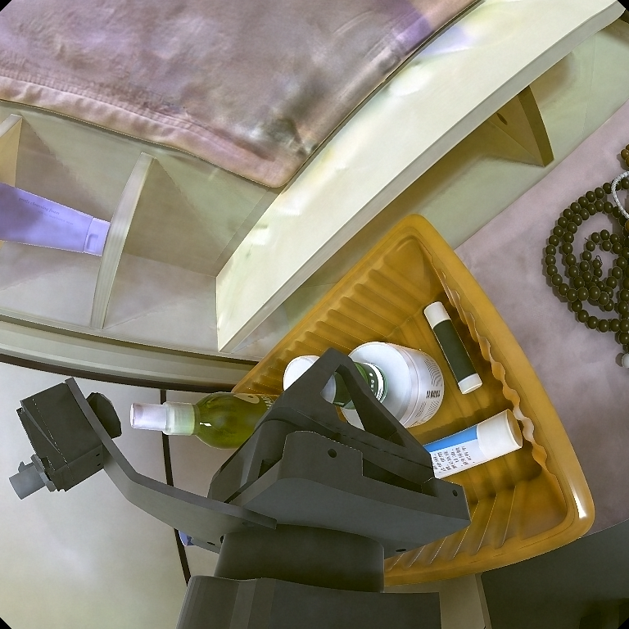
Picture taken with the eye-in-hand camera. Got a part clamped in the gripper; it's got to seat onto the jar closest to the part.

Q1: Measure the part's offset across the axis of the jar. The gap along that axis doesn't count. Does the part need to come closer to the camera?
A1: Yes.
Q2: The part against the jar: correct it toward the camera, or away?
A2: toward the camera
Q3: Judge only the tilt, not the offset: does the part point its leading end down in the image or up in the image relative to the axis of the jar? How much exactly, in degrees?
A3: Up, 8°
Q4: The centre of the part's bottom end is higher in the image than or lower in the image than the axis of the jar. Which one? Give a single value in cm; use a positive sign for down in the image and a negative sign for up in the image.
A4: 0.04
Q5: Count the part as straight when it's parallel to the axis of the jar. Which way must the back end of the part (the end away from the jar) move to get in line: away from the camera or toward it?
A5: Away from the camera
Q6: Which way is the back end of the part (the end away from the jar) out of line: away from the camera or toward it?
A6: Toward it
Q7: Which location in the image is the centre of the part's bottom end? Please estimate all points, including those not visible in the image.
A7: (314, 384)
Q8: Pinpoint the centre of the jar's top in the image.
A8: (339, 385)
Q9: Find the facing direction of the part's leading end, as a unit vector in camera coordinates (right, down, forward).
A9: [0.72, 0.07, 0.69]
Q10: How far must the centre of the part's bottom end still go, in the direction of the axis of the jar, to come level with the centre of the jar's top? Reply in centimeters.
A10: 1.81 cm
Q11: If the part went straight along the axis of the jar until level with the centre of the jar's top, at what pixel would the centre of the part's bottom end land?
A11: (337, 385)
